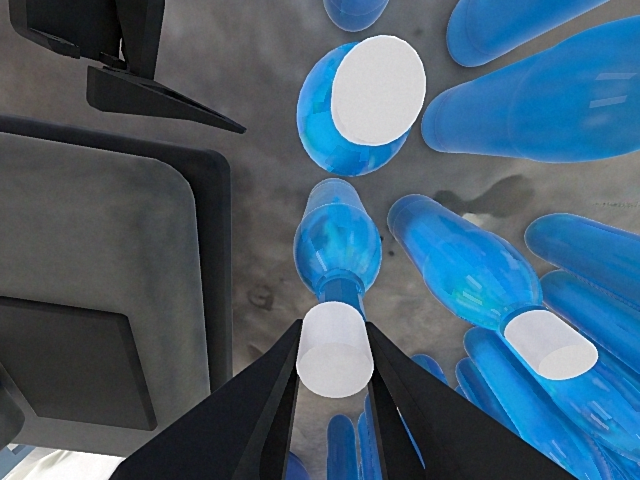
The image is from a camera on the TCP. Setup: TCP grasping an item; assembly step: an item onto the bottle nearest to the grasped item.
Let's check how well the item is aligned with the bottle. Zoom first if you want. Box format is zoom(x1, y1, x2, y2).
zoom(250, 260, 390, 400)
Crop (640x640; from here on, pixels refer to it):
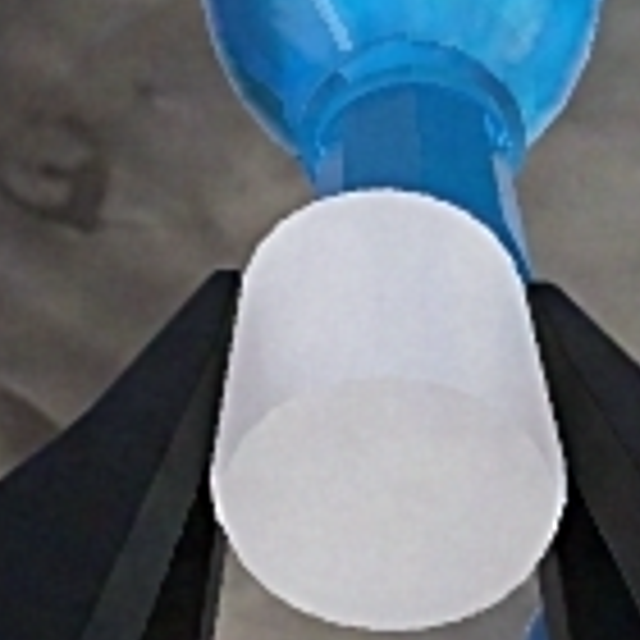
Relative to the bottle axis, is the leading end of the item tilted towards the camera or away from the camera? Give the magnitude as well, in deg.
away, 6 deg
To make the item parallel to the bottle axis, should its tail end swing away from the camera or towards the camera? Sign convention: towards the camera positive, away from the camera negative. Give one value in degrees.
-6
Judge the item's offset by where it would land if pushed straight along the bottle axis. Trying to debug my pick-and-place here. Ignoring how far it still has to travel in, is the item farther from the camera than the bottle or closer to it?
Closer
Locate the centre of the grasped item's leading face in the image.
(381, 312)
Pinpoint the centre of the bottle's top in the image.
(421, 278)
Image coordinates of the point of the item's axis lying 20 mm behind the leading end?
(386, 470)
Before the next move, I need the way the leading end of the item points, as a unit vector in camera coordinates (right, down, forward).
[0.04, -0.32, 0.95]
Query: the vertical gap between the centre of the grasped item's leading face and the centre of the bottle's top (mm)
7.7 mm
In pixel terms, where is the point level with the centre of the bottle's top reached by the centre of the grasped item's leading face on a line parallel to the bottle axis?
(379, 259)
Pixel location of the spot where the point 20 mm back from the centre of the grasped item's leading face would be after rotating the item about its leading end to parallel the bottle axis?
(385, 487)
